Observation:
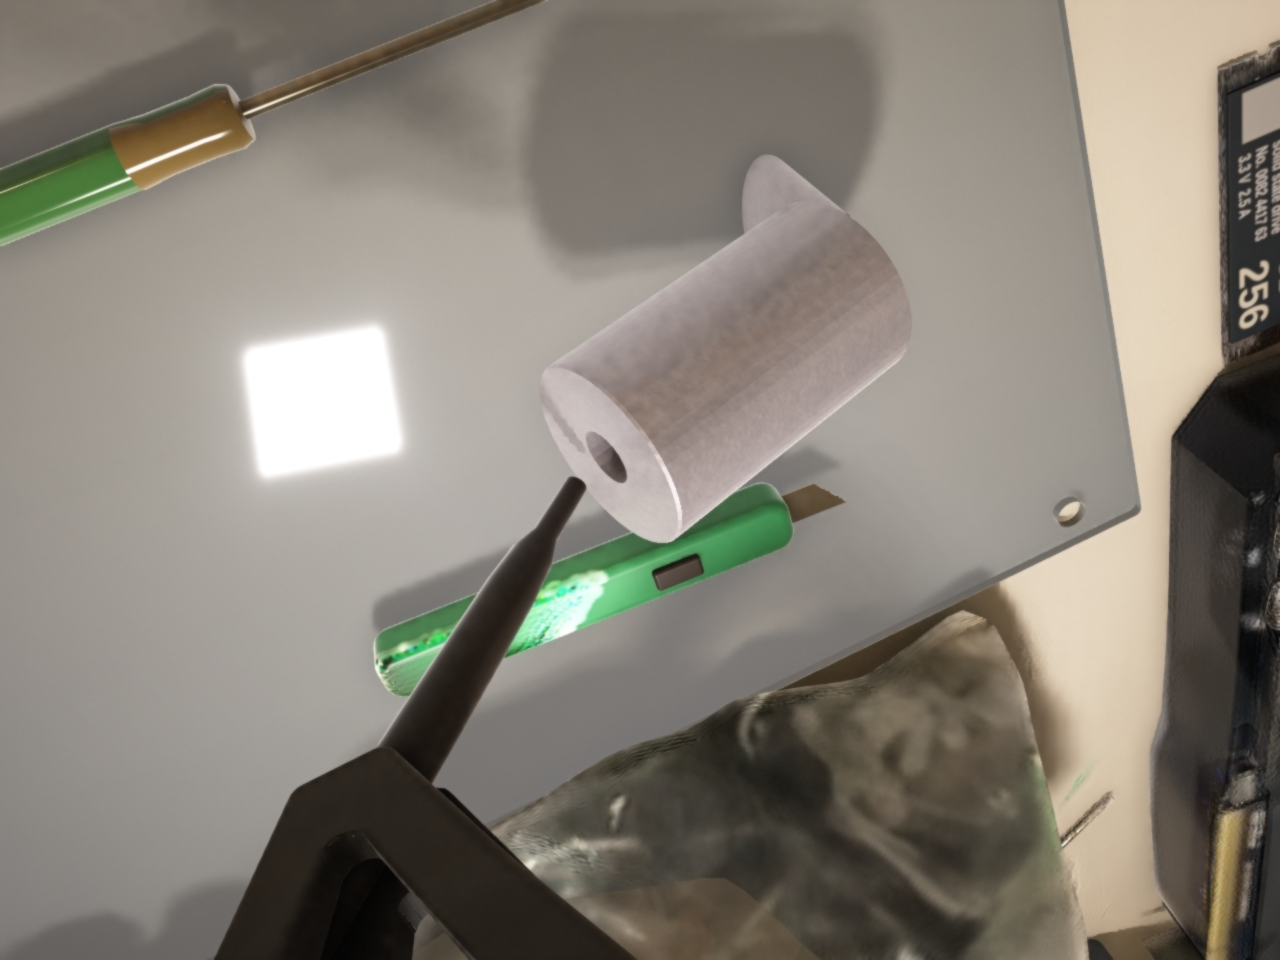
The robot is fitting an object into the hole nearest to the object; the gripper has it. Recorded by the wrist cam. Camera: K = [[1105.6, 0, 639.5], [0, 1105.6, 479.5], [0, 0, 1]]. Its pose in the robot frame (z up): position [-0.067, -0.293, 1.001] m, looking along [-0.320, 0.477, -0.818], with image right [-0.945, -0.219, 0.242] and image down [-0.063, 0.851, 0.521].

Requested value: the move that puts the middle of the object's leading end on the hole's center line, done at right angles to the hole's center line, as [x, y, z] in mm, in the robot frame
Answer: [0.5, -4.0, 3.4]
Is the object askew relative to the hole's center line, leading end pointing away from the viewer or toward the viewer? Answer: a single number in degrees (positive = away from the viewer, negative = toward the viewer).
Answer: 23
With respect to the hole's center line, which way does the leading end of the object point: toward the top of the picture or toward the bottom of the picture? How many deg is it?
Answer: 17° up
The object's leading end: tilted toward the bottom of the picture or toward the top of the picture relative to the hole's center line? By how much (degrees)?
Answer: 17° up
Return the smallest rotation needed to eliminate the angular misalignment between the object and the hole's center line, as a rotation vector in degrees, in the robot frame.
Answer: [-14, 24, -1]
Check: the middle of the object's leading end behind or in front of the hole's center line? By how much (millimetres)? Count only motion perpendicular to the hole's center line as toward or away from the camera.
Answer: 5.3 mm behind
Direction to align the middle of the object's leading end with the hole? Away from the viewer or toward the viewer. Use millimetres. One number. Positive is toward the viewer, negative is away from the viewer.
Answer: 5.3
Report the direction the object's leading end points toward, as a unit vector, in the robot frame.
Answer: [-0.52, -0.32, -0.79]
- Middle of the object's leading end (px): (576, 485)
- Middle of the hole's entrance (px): (606, 457)
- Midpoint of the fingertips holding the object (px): (371, 793)
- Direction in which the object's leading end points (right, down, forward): [0.37, -0.65, 0.66]
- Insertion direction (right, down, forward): [0.74, -0.56, 0.37]
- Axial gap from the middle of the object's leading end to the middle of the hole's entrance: 5.5 mm
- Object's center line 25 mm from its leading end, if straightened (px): (461, 569)
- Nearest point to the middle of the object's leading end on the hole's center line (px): (581, 475)
